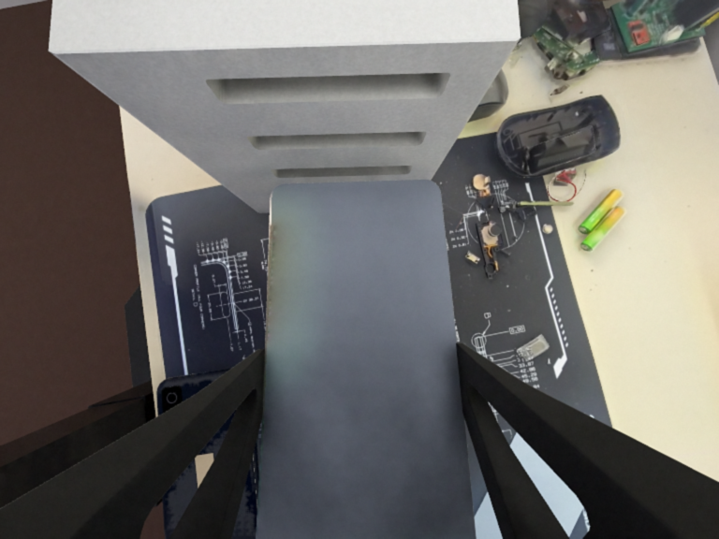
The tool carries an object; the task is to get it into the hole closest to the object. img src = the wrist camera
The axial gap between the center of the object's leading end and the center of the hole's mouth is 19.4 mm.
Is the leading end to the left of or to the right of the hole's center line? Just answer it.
Right

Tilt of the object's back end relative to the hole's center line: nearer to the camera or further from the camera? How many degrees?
7 degrees nearer

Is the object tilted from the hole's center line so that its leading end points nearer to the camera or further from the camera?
Further

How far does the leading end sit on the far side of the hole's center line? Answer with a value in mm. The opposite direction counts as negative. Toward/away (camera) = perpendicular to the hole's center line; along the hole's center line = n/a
4

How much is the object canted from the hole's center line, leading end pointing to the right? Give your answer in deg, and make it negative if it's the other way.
0
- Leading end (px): (355, 185)
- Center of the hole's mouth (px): (337, 141)
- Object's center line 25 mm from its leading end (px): (357, 235)
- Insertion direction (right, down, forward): [-0.03, -1.00, 0.09]
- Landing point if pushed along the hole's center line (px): (354, 145)
